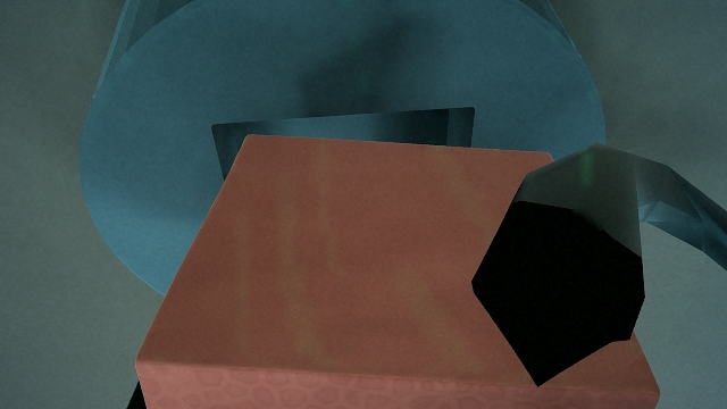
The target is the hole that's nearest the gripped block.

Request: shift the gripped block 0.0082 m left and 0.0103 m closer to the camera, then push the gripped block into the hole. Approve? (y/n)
No. That move goes the wrong way. Swing the gripped block's back end 7° right and 15° farther from the camera, pivoting on its leading end. Turn it 3° counterclockwise, as seen from its back end. Shift the gripped block 0.0082 m left and 0.0103 m farther from the camera. Then slide it straight in.
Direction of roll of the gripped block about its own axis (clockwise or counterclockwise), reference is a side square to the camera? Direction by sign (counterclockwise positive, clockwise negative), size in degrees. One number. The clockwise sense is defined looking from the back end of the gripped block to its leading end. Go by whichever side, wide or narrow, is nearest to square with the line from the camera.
-1
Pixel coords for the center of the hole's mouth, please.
(350, 205)
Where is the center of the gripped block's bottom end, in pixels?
(392, 262)
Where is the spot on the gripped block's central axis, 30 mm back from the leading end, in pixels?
(388, 365)
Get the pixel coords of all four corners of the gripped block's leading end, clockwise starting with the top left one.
(244, 132), (557, 147), (509, 366), (263, 351)
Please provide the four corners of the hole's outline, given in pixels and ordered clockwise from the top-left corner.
(209, 124), (479, 105), (455, 266), (250, 283)
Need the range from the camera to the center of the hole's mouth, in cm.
16.4 cm
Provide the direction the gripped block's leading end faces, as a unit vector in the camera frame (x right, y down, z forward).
[0.06, -0.54, 0.84]
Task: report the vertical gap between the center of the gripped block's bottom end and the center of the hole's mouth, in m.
0.0280 m
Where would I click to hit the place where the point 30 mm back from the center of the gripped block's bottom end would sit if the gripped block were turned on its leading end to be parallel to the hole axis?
(411, 388)
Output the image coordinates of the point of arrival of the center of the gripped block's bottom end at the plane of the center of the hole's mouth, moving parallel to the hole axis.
(378, 174)
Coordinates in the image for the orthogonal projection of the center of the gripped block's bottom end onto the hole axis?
(359, 293)
